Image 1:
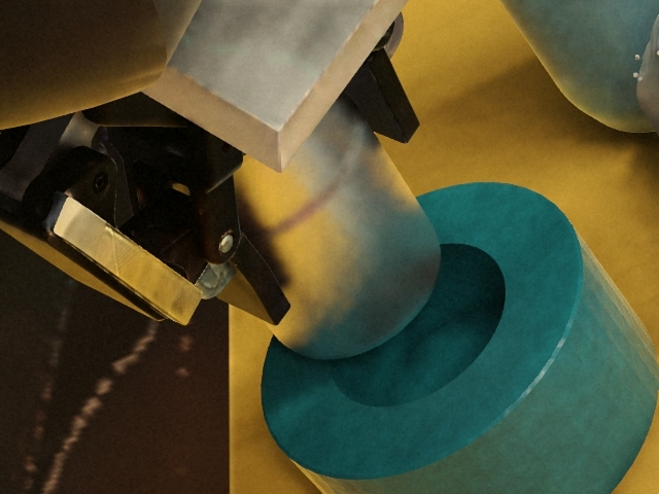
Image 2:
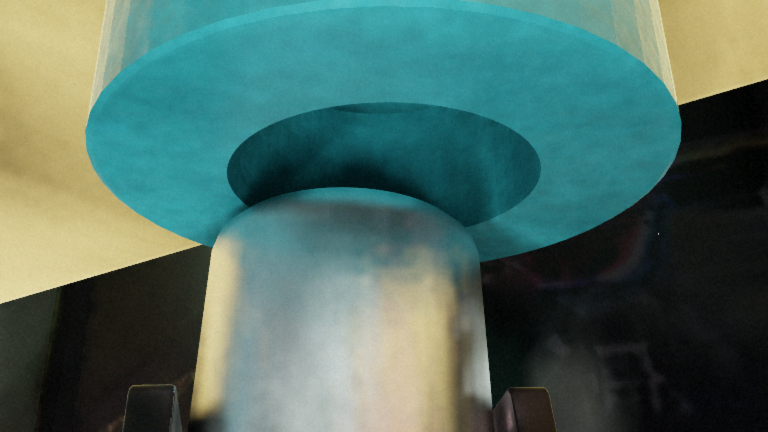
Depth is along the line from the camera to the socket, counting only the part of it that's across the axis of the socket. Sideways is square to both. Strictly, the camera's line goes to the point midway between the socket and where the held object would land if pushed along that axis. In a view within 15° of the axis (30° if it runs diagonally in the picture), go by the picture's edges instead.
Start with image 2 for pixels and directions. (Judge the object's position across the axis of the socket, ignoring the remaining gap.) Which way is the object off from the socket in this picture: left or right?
left
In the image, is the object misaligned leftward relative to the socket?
Yes
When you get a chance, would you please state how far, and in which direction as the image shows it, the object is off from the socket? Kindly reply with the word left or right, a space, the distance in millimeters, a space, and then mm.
left 7.1 mm
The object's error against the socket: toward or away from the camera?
Away
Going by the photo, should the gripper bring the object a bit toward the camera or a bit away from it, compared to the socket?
A bit toward the camera, 23.0 mm.
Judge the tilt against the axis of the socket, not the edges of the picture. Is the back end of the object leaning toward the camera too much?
Yes
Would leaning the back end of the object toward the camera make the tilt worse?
Yes
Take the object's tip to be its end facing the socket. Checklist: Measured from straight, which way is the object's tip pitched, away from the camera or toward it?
The tip is pitched 5° away from the camera.
